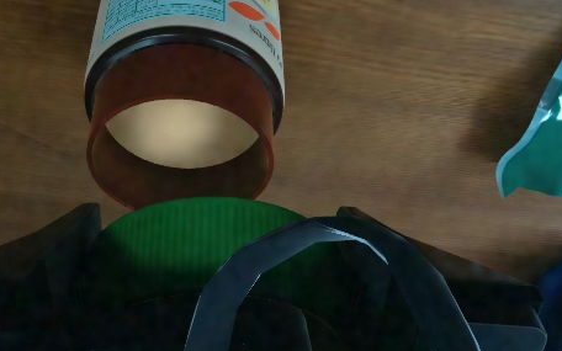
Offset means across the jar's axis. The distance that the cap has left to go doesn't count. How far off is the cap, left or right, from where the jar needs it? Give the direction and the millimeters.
12 mm right
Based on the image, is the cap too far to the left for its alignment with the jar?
No
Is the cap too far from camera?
No
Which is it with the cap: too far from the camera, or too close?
Too close to the camera, 11 mm.
